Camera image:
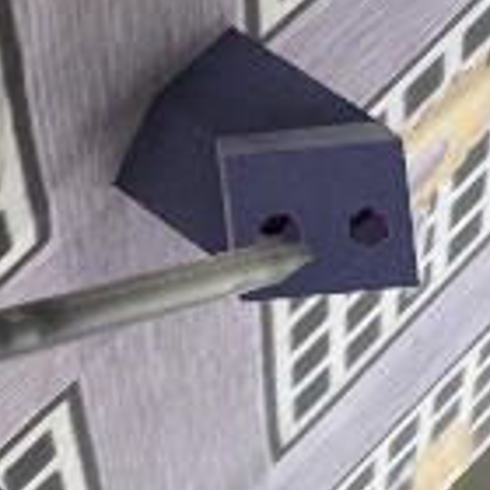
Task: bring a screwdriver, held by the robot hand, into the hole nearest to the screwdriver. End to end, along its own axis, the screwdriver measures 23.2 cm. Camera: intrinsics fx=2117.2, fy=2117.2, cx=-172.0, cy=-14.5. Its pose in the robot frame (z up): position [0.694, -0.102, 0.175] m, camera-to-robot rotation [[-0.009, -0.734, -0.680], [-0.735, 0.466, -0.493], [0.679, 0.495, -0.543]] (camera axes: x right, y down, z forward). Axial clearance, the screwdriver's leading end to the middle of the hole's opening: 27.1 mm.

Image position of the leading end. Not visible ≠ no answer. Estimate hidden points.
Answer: x=305, y=253
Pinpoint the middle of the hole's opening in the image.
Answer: x=279, y=236
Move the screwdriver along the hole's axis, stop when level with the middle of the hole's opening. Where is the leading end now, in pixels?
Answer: x=292, y=229
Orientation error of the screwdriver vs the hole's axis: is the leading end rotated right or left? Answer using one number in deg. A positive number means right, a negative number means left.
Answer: 25
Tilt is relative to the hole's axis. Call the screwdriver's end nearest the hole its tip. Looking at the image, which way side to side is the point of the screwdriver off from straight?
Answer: Right
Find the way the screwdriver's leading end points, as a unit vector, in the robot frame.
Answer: [-0.59, -0.80, -0.08]
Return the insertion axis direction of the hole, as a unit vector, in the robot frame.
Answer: [-0.65, -0.60, -0.46]
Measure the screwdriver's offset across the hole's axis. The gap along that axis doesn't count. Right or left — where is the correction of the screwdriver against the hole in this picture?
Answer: Left
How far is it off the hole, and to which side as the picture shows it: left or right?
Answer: 2.1 mm to the right
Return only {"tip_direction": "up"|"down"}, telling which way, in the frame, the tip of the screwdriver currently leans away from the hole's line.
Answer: {"tip_direction": "down"}
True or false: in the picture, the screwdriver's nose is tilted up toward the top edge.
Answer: False
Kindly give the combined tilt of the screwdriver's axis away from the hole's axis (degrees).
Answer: 25 degrees
